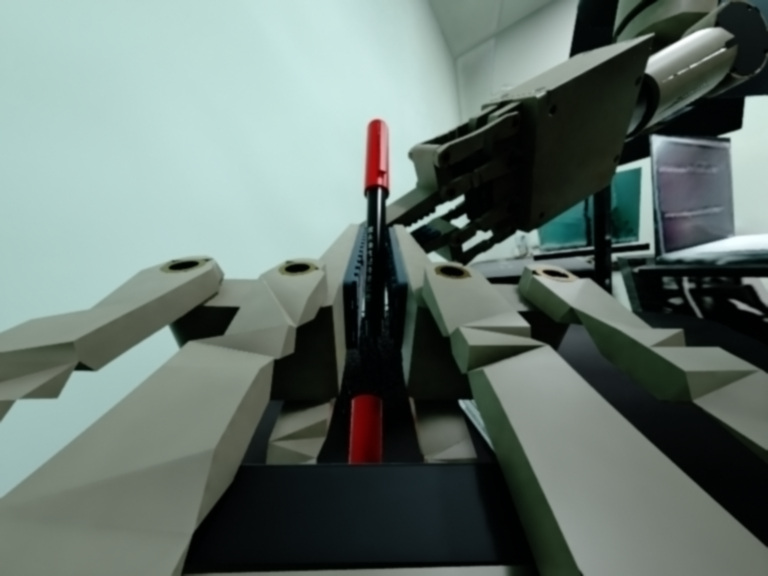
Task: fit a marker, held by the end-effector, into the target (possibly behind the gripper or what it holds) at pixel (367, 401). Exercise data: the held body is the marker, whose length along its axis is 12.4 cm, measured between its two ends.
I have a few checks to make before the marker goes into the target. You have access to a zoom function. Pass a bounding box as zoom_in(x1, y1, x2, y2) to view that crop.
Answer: zoom_in(290, 250, 470, 430)
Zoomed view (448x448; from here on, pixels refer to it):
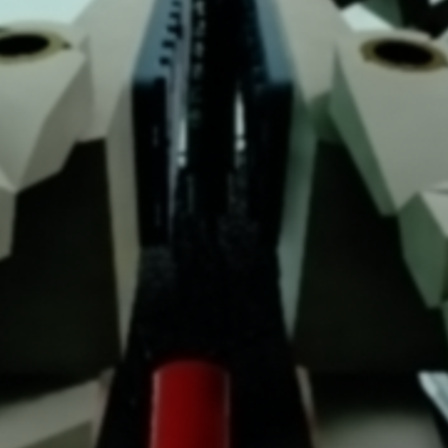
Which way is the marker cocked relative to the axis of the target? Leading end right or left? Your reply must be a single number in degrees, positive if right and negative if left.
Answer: 0.1
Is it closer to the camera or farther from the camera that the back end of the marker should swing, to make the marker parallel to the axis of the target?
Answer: farther
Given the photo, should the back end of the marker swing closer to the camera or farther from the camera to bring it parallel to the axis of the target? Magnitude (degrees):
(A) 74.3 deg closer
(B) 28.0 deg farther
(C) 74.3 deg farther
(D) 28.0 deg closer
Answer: B
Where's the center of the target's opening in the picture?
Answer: (191, 376)
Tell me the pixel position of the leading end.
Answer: (209, 244)
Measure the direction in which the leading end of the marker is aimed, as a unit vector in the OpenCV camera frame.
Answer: [0.00, 0.93, -0.36]
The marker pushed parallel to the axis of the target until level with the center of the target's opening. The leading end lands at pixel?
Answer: (207, 375)
